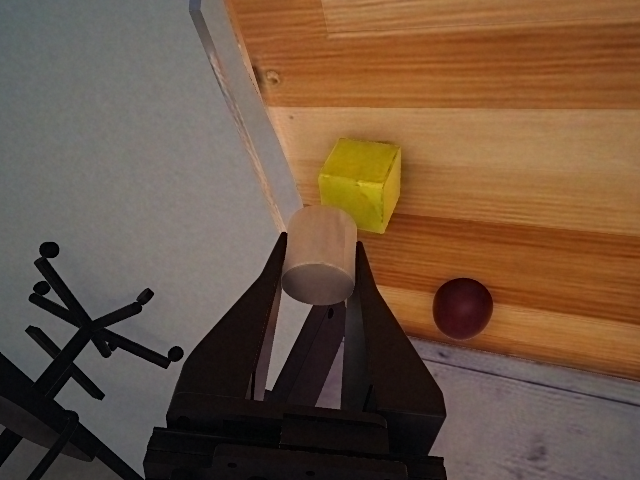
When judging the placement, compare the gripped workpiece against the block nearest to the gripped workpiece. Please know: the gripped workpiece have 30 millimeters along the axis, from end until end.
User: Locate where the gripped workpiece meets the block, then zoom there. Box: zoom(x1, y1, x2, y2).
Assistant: zoom(250, 150, 440, 340)
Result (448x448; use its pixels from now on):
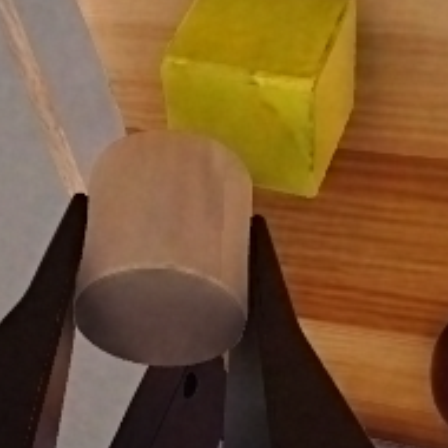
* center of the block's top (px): (237, 133)
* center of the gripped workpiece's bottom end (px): (170, 182)
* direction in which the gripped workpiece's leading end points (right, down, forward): [0.07, -0.76, 0.64]
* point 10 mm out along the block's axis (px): (219, 169)
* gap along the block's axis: 16.4 mm
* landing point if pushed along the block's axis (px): (202, 123)

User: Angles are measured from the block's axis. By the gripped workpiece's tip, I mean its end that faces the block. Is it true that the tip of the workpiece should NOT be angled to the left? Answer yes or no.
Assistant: yes

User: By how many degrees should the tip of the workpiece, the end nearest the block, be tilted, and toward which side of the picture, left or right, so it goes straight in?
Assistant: 17° to the right
